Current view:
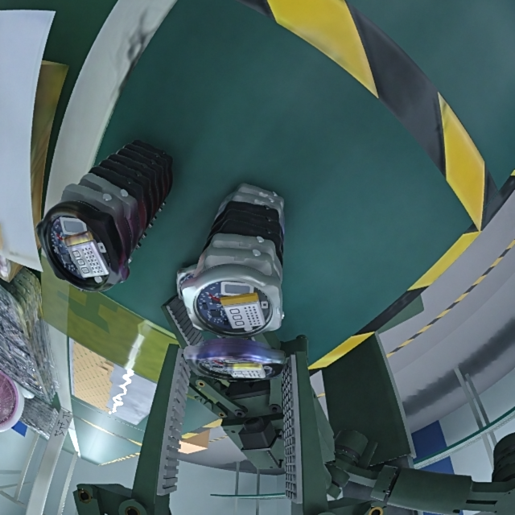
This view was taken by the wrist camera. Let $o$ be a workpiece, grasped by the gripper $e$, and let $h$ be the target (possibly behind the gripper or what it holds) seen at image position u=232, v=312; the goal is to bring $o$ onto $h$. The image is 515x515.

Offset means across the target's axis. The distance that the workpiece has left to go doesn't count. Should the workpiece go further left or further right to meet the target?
left
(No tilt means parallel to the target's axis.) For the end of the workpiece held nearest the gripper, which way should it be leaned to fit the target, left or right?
left
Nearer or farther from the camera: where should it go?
nearer
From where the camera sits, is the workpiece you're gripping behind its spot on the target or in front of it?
Behind
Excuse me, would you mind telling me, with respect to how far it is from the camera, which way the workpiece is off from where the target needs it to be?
Too far from the camera
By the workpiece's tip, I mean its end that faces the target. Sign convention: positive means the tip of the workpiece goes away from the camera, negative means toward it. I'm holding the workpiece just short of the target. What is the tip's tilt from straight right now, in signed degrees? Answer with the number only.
-15
